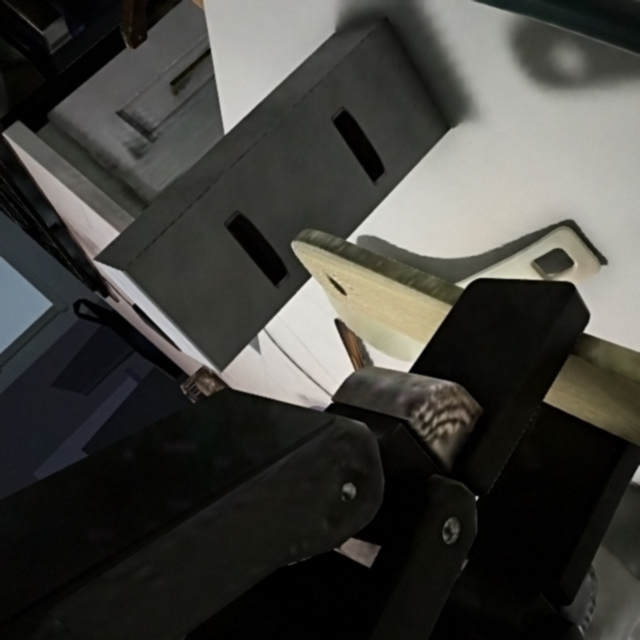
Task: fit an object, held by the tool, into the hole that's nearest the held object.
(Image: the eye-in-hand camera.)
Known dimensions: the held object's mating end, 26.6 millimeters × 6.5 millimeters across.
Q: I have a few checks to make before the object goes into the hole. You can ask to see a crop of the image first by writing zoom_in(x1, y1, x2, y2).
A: zoom_in(130, 140, 520, 530)
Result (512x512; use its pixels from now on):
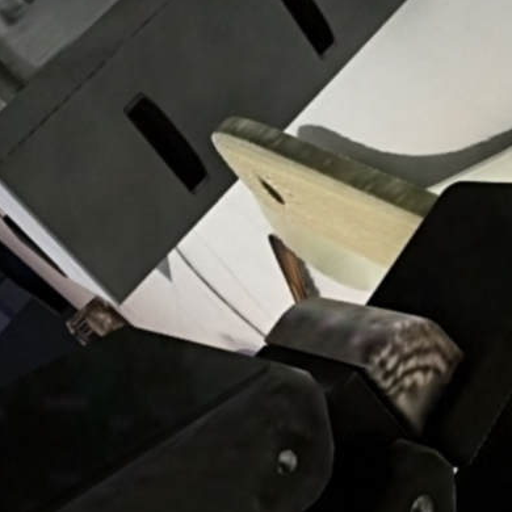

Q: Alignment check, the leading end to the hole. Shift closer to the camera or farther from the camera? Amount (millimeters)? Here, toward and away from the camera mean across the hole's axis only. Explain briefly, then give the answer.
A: Leading end at (237, 157), hole at (169, 143)
Gap along the axis ≈ 29.6 mm
Pushed straight in, it lands at (178, 146)
Its miss has a component of 9.3 px farther from the camera
Scale that way ≈ 3.48 px/mm
Offset = 9.3 / 3.48 = 2.7 mm
=> Closer, 2.7 mm

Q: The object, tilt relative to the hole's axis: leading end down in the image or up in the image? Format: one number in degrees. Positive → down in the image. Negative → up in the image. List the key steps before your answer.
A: Leading end at (237, 157)
50 mm back along its center line: (355, 204)
If it were straight, that would be at (374, 184)
The difference has a component of 23.5 px down in the image
At about 5.44 px/mm, that's 23.5 / 5.44 = 4.3 mm
Its back end leans asin(4.3 / 50) = 5° that way, so its leading end points up in the image
=> -5

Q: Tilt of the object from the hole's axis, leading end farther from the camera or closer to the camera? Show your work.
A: Leading end at (237, 157)
50 mm back along its center line: (355, 204)
If it were straight, that would be at (374, 184)
The difference has a component of 14.0 px closer to the camera
At about 4.22 px/mm, that's 14.0 / 4.22 = 3.3 mm
Its back end leans asin(3.3 / 50) = 4° that way, so its leading end points farther from the camera
=> Farther

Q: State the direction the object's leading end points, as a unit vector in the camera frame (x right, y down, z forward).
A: [-0.44, -0.25, 0.86]
